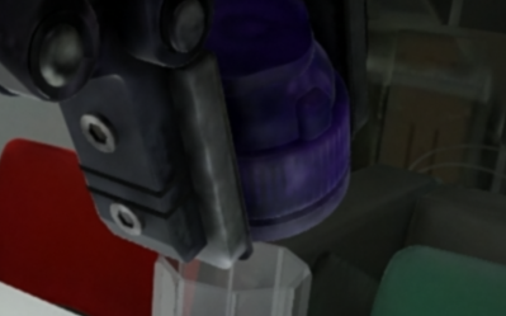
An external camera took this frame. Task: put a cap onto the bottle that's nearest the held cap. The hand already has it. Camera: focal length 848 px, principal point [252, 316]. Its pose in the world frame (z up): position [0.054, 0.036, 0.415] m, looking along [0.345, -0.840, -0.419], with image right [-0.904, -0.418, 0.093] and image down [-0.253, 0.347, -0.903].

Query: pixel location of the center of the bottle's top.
[235, 262]

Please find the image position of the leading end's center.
[254, 176]

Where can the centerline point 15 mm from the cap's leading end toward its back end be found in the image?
[248, 104]

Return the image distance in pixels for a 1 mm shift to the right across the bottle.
5.8

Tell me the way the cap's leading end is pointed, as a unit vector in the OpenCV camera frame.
[0.07, 0.63, 0.77]

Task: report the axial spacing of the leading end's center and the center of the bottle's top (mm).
13.7

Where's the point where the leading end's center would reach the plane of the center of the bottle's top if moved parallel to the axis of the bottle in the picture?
[247, 250]

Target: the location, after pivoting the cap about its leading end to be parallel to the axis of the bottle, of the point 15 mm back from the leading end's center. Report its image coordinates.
[263, 87]

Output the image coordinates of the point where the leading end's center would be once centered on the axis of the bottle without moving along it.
[242, 185]

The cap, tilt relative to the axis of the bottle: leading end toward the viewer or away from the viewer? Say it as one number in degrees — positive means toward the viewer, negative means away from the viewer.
-26.4

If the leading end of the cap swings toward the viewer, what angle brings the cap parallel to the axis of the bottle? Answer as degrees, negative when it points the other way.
26.4

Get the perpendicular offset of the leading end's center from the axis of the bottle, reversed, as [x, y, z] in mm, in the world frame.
[-0.8, 6.6, 0.0]

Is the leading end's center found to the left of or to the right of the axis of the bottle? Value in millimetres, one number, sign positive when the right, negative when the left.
1.9

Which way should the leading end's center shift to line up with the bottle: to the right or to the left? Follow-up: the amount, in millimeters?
1.9 mm left

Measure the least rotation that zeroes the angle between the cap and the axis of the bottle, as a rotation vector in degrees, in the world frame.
[27, 3, 0]

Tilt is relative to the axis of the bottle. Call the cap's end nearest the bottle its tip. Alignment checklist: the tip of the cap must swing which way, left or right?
left

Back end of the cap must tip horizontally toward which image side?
Right

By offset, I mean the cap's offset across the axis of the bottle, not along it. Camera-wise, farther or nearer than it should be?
Farther

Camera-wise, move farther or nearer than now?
Nearer

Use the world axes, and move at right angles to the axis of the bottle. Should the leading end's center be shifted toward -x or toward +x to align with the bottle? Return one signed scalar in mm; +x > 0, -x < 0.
-0.8
